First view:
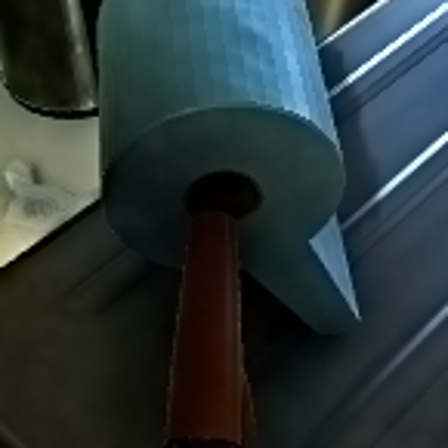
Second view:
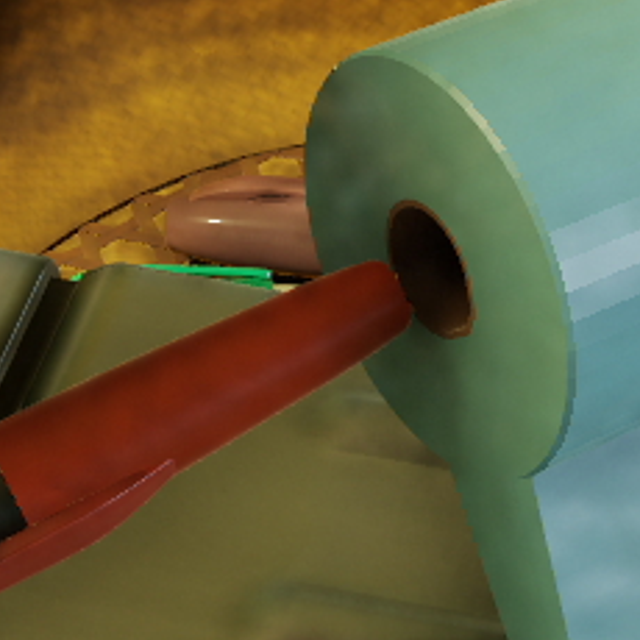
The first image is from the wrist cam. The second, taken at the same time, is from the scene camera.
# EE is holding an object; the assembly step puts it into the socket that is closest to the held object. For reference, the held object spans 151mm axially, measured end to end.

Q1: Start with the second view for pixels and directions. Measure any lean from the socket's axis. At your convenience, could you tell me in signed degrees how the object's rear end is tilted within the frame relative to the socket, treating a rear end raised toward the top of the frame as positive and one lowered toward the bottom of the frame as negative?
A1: -5°
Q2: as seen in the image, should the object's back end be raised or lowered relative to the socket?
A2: it should be raised.
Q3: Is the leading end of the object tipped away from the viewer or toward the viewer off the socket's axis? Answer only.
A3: Toward
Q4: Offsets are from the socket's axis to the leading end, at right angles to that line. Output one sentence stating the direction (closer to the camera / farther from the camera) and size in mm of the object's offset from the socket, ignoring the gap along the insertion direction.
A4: The object is 3.0 mm farther from the camera.
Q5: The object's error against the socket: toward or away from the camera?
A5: Away
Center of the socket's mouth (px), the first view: x=223, y=197
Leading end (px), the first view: x=213, y=219
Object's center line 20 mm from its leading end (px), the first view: x=208, y=336
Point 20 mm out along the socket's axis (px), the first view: x=236, y=298
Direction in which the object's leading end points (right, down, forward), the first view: [0.05, -0.92, 0.38]
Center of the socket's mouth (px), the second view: x=429, y=271
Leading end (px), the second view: x=394, y=291
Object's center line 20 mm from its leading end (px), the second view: x=187, y=398
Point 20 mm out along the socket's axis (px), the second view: x=231, y=352
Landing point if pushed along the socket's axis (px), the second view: x=416, y=282
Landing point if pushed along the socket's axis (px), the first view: x=212, y=208
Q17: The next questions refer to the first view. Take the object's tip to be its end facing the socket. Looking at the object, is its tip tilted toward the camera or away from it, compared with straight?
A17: toward
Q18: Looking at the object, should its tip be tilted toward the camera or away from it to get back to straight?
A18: away
